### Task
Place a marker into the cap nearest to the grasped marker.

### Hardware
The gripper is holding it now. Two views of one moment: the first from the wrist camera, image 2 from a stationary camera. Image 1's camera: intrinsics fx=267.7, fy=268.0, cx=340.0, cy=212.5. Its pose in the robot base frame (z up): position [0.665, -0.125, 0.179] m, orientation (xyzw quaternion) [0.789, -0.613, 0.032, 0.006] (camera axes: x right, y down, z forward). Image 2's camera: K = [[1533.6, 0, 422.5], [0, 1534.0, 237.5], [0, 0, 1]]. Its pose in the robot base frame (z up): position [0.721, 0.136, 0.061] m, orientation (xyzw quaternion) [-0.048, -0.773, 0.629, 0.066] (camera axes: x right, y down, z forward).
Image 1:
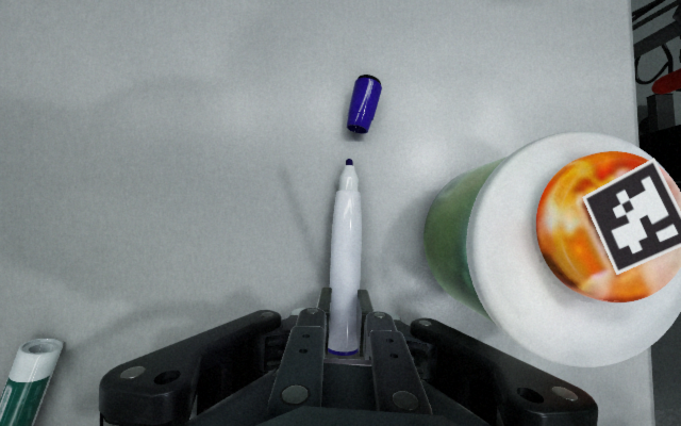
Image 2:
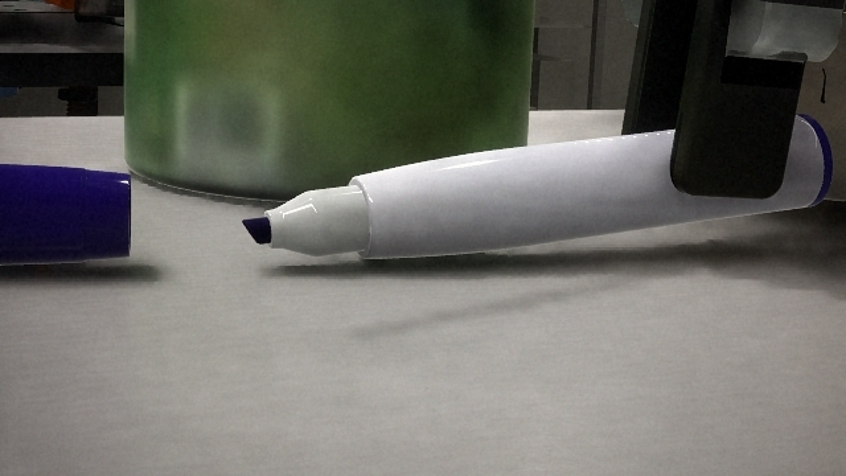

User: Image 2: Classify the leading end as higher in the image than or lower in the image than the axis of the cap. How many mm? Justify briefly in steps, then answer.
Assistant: Leading end at (242, 228), cap at (130, 215)
Gap along the axis ≈ 19.5 mm
Pushed straight in, it lands at (130, 227)
Its miss has a component of 11.8 px down in the image
Scale that way ≈ 5.74 px/mm
Offset = 11.8 / 5.74 = 2.1 mm
So: 2.1 mm lower
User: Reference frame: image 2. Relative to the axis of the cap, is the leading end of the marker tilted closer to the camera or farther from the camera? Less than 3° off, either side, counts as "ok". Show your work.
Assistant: If it were straight, the marker would be seen about 93° from end-on
It's seen about 103° from end-on
Its tail end leans 103 - 93 = 10° farther from the camera, so its leading end points closer to the camera
So: closer
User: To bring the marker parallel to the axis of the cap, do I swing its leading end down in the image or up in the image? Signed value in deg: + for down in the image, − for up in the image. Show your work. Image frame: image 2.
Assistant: Leading end at (242, 228)
50 mm back along its center line: (502, 194)
If it were straight, that would be at (519, 230)
The difference has a component of 35.6 px up in the image
At about 5.42 px/mm, that's 35.6 / 5.42 = 6.6 mm
Its tail end leans asin(6.6 / 50) = 8° that way, so its leading end points down in the image
So: -8
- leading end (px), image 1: (349, 159)
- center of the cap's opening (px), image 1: (357, 129)
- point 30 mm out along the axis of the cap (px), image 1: (345, 174)
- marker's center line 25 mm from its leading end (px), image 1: (347, 197)
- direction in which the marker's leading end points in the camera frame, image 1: [0.04, -0.99, 0.13]
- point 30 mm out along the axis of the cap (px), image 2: (302, 217)
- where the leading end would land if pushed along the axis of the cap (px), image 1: (356, 130)
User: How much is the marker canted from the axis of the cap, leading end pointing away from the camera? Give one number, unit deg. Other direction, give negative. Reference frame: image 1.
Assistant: 5
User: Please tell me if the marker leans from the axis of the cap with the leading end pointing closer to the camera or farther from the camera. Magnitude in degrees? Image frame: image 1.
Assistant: 5° farther
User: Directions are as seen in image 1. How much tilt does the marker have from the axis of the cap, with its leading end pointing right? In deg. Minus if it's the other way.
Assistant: -12
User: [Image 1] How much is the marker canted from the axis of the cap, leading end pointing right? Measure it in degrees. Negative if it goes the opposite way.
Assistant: -12
